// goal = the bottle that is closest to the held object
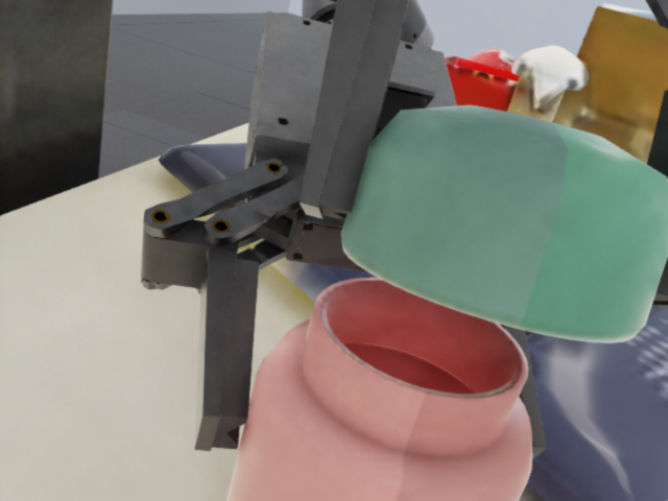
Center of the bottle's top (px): (421, 331)
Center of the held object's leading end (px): (483, 281)
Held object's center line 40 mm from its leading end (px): (534, 121)
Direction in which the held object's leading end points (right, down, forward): [-0.24, 0.94, 0.22]
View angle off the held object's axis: 78.2 degrees
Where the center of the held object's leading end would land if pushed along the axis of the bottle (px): (459, 341)
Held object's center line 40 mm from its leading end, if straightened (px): (545, 126)
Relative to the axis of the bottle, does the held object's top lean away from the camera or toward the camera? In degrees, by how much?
Away, 11.9 degrees
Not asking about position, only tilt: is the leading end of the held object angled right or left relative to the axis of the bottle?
Right
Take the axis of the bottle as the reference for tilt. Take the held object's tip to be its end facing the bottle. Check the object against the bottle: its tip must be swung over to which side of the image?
Left
